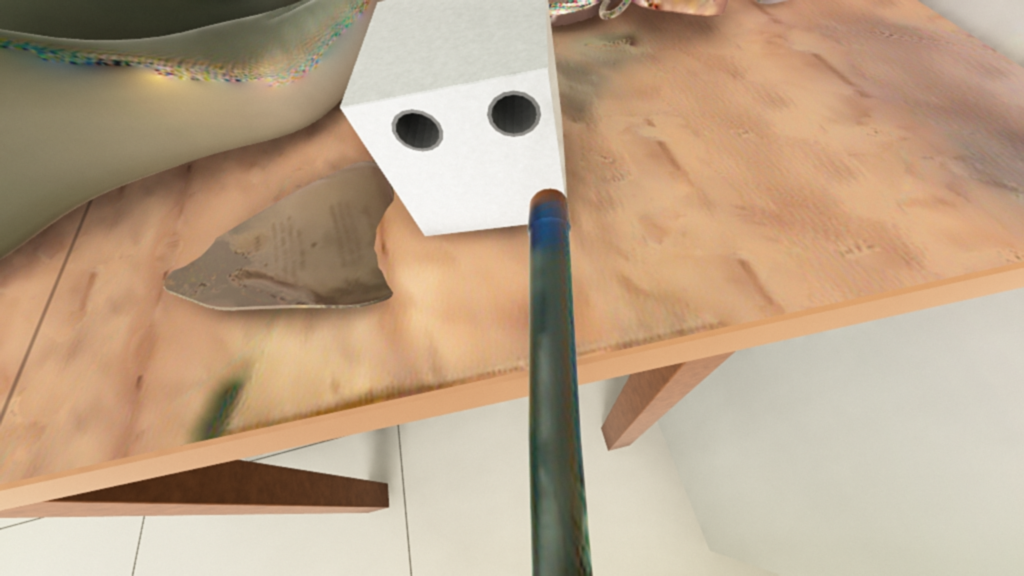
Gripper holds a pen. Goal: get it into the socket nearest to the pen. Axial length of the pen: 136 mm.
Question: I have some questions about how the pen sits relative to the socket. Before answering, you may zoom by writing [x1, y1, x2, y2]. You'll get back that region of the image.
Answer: [360, 0, 740, 380]
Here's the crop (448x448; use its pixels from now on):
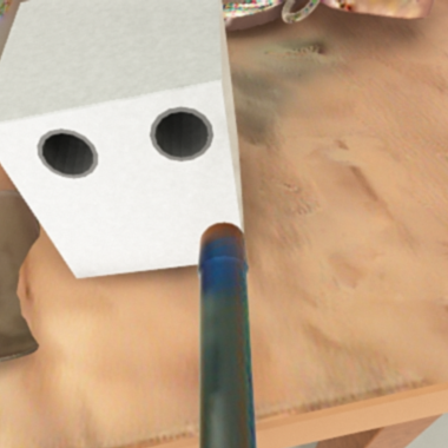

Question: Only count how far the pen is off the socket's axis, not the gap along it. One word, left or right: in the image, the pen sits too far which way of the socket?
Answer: right

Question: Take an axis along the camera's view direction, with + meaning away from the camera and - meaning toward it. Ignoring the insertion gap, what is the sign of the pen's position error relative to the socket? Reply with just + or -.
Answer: -

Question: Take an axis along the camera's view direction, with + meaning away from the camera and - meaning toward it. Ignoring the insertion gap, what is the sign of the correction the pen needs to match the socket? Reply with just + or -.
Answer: +
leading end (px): [222, 233]
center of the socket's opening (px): [181, 135]
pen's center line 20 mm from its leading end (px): [225, 327]
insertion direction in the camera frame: [0.02, -0.87, 0.49]
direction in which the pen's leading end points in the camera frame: [0.02, -0.87, 0.49]
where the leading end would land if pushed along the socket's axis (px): [218, 122]
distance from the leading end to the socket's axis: 8.7 mm
